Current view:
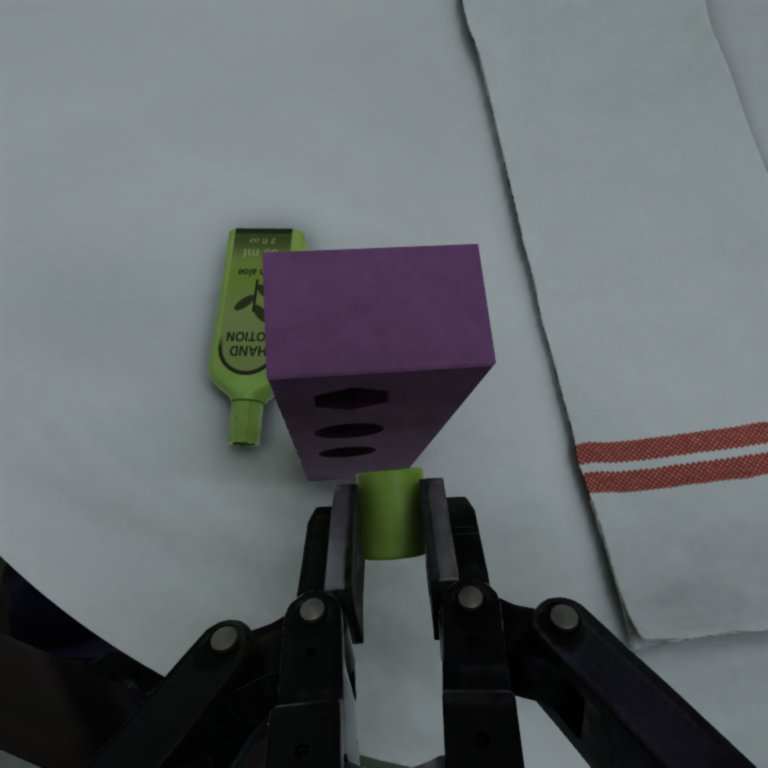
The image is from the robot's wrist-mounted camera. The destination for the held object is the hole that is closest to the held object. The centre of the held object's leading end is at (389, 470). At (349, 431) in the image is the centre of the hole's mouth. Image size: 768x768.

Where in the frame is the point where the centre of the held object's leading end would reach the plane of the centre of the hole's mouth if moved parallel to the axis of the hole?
(385, 426)

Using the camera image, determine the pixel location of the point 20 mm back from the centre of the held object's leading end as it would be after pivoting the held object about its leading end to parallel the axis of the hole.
(395, 541)

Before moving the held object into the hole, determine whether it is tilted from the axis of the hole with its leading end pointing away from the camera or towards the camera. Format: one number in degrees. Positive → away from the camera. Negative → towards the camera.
-6

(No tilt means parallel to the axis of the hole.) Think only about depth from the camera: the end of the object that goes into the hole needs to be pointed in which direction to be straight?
Away from the camera

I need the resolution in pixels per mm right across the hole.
3.3

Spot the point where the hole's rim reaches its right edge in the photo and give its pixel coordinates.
(383, 428)

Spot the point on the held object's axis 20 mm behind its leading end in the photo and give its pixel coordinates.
(396, 540)

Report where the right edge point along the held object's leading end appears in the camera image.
(422, 467)

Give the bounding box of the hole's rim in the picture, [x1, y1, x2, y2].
[314, 423, 383, 438]

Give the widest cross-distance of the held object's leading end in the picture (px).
67 px

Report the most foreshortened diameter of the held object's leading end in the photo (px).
2 px

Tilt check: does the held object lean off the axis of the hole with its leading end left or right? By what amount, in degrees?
Left, 1°

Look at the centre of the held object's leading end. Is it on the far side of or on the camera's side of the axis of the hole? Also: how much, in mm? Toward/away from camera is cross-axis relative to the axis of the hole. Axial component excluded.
Camera's side, 2.0 mm

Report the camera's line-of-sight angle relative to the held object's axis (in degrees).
88°

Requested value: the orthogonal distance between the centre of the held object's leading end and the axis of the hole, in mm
11.1 mm
